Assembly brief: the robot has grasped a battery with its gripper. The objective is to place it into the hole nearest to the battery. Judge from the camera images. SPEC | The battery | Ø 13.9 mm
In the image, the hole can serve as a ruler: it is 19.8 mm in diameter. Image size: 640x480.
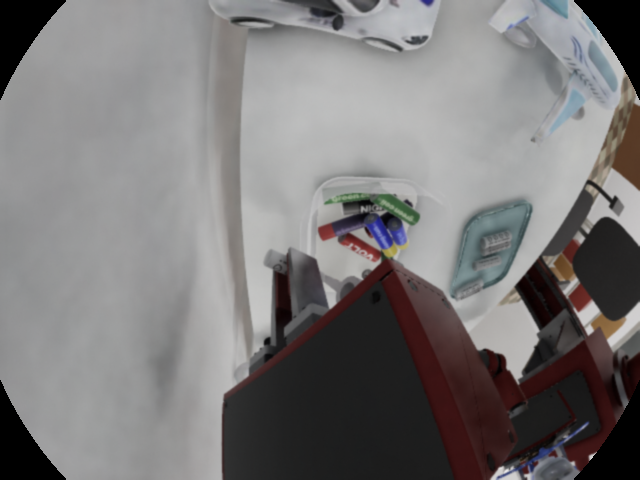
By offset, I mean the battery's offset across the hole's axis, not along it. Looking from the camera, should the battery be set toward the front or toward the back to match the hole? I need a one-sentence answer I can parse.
It should be set toward the back.
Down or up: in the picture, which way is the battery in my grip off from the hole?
up
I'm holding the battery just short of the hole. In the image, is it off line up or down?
up
